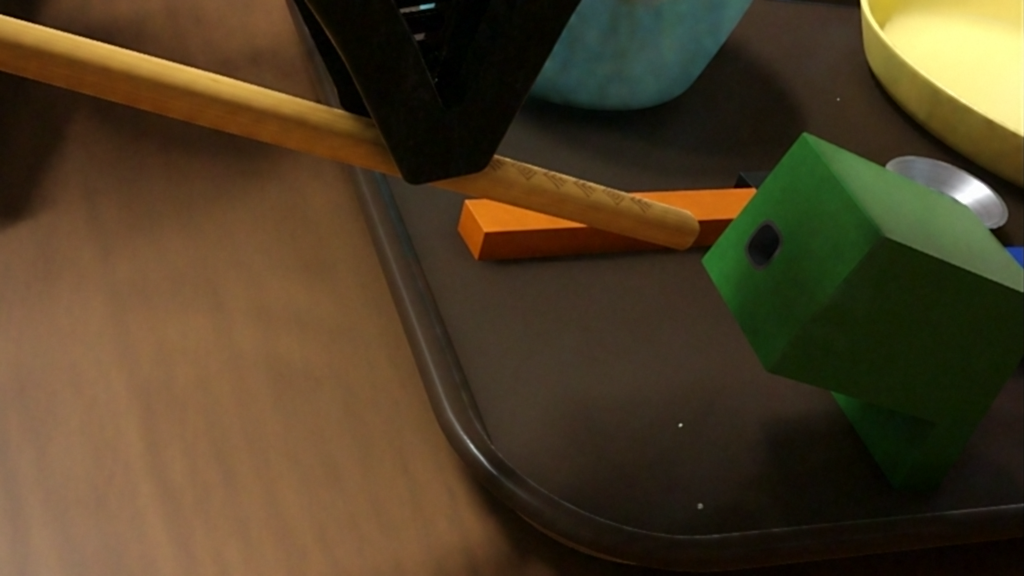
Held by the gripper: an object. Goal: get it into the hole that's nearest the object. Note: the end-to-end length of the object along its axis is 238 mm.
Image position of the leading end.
(687, 231)
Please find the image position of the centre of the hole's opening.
(763, 245)
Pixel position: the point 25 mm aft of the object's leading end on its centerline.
(591, 205)
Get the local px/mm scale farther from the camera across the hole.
3.3
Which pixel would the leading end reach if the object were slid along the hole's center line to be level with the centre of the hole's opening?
(755, 256)
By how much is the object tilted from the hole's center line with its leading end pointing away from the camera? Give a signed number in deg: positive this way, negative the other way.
6
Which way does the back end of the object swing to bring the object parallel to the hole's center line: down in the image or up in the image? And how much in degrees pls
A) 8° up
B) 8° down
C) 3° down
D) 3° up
D
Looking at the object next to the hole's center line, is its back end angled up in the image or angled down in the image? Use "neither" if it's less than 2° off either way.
down
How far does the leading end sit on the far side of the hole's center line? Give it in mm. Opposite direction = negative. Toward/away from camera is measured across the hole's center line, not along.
1.2
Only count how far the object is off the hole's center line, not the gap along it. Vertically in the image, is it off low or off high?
Low
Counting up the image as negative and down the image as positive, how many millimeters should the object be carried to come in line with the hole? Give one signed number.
-2.6 mm
